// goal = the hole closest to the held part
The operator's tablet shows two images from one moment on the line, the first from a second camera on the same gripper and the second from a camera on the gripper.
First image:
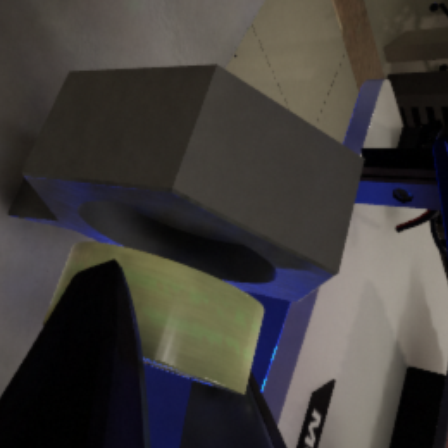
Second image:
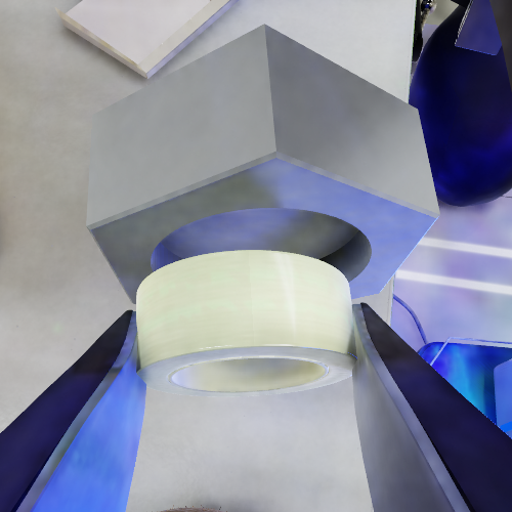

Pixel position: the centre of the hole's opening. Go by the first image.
x=175, y=246

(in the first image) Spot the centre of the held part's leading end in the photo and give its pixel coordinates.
x=167, y=280

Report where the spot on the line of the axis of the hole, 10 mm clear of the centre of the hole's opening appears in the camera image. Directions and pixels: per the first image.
x=161, y=286

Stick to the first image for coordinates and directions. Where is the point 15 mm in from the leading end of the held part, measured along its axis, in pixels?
x=145, y=347

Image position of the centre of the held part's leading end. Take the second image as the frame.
x=244, y=298

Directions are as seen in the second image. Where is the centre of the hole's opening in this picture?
x=262, y=267

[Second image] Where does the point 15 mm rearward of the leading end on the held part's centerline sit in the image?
x=248, y=364

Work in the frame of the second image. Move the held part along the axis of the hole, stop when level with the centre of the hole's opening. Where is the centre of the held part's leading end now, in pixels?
x=242, y=260

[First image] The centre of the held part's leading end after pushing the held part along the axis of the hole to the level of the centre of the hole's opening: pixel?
x=180, y=241

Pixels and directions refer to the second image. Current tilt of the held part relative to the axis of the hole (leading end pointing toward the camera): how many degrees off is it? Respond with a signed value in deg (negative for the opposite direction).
-1

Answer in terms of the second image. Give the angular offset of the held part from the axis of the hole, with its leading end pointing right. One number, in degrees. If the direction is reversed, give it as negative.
0

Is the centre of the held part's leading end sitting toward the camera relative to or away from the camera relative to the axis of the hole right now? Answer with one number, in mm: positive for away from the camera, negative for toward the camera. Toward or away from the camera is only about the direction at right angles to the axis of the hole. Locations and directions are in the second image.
-4.7

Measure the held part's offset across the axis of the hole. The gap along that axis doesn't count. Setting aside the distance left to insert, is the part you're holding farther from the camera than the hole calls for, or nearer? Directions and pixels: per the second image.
Nearer
